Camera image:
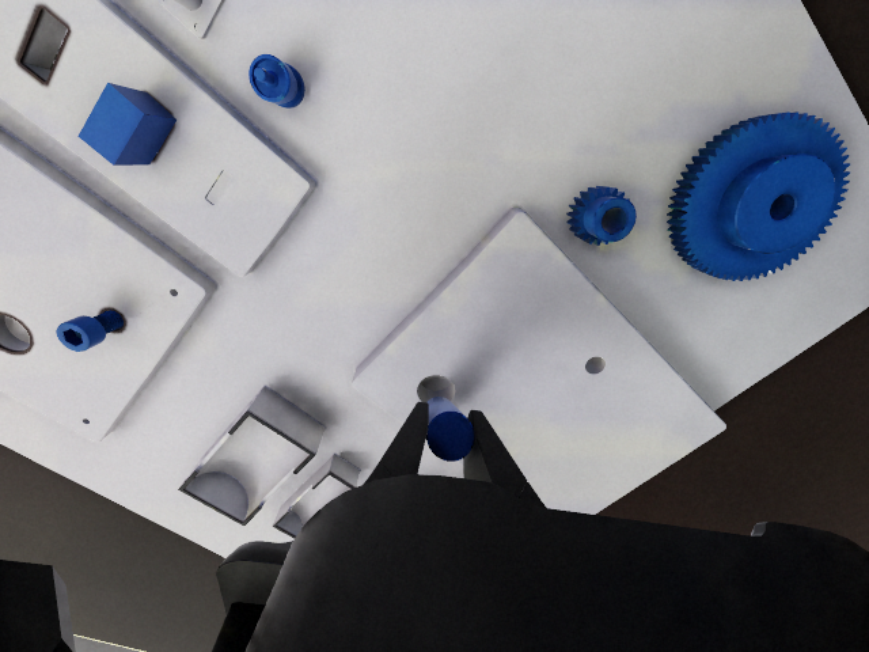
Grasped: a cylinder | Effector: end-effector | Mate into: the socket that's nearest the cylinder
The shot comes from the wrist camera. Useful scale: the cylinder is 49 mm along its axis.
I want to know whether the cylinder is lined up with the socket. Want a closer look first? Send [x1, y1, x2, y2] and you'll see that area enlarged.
[300, 360, 530, 590]
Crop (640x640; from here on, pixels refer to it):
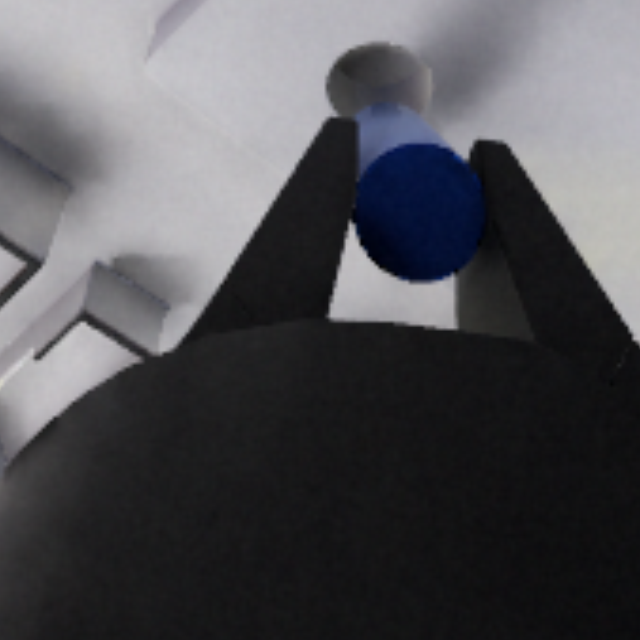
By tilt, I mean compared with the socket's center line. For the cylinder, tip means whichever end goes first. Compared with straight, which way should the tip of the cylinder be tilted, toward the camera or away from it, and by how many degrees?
Toward the camera, 29°
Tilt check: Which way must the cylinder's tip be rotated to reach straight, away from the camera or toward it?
The tip must be rotated 29° toward the camera.
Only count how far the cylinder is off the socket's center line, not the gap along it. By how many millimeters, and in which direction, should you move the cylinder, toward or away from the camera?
6.4 mm toward the camera
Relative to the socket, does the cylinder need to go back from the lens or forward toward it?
Forward toward the lens, 6.4 mm.
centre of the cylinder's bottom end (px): [387, 152]
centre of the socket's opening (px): [379, 87]
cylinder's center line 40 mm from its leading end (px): [413, 198]
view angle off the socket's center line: 33°
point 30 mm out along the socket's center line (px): [380, 207]
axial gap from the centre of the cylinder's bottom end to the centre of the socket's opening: 8.9 mm
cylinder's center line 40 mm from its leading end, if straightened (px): [392, 348]
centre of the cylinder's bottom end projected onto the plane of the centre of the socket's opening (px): [386, 120]
